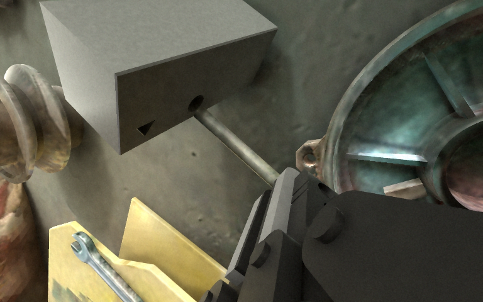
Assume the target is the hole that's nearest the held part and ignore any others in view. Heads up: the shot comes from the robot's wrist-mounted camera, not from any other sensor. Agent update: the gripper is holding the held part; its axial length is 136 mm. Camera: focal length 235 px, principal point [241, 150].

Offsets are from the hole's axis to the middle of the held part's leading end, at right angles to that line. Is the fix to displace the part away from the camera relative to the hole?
No

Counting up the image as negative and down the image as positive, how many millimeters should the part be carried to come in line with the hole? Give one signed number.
-1.7 mm
